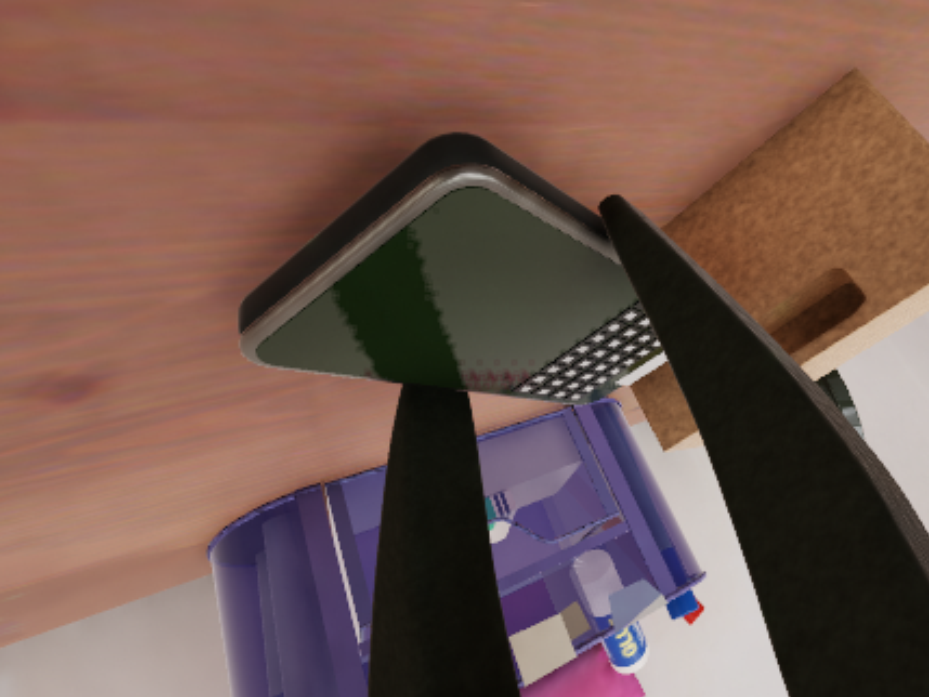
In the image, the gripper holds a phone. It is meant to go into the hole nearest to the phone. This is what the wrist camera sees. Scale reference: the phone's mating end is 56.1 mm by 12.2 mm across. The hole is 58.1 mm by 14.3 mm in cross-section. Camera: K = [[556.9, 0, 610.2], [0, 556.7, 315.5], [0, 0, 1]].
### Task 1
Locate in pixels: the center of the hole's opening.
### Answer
(766, 341)
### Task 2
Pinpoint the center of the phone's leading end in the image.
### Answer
(651, 352)
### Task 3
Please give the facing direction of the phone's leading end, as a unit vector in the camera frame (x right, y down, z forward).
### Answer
[0.58, 0.21, 0.78]
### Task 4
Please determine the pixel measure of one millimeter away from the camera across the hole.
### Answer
3.4
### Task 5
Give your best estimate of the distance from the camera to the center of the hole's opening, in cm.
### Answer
17.0 cm
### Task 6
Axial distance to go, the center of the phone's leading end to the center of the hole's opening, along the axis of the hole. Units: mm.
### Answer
10 mm
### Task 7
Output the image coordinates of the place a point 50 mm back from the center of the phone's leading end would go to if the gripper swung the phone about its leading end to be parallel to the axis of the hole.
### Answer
(550, 336)
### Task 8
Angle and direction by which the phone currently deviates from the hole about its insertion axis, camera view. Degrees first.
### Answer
3° clockwise
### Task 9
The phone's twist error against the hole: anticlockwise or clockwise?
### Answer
The twist error is clockwise.
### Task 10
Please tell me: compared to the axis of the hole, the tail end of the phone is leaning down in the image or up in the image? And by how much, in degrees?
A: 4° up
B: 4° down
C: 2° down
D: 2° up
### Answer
A
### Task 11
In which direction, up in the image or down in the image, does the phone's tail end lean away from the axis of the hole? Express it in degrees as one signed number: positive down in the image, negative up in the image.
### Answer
-4
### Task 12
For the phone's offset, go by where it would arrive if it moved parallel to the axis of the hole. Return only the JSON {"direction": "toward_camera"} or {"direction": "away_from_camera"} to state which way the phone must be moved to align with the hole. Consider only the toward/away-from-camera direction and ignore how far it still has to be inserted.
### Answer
{"direction": "toward_camera"}
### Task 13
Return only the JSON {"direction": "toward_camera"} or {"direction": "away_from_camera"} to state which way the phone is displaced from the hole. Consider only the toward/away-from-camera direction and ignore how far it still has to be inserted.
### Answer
{"direction": "away_from_camera"}
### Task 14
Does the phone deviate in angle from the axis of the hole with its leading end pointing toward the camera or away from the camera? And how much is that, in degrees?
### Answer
Toward, 5°
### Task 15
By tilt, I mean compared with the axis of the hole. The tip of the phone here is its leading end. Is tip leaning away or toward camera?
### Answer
toward
